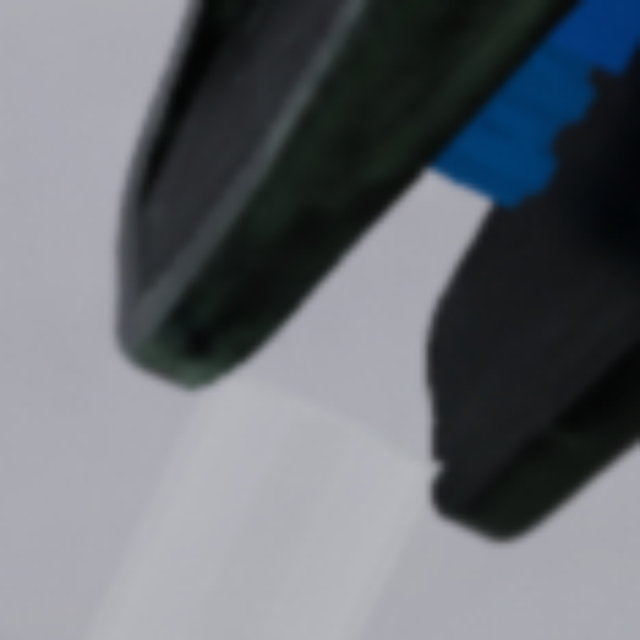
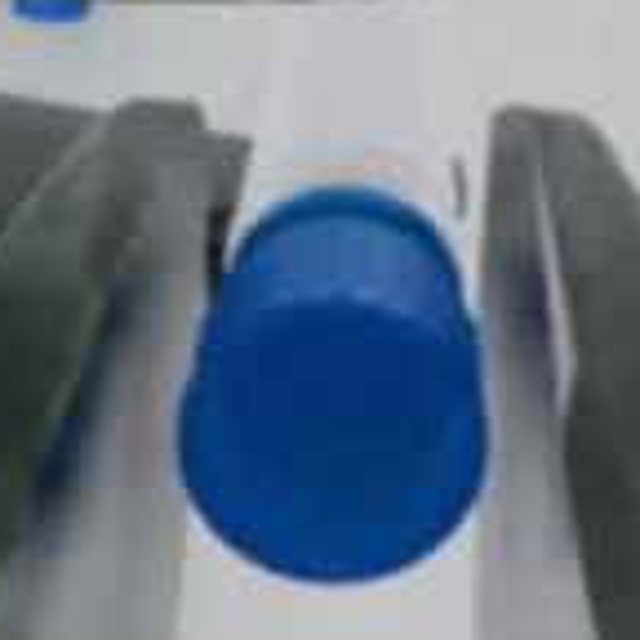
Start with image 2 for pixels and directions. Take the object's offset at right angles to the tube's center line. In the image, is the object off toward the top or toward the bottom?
Top

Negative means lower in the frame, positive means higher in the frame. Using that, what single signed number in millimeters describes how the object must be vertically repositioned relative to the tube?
-3 mm

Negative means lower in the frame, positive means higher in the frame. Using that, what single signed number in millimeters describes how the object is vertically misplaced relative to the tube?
+3 mm

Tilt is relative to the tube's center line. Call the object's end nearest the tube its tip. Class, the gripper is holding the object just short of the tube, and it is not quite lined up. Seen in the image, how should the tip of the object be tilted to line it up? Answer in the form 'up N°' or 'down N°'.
down 8°

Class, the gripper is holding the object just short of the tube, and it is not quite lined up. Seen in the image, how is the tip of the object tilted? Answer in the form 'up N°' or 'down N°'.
up 8°
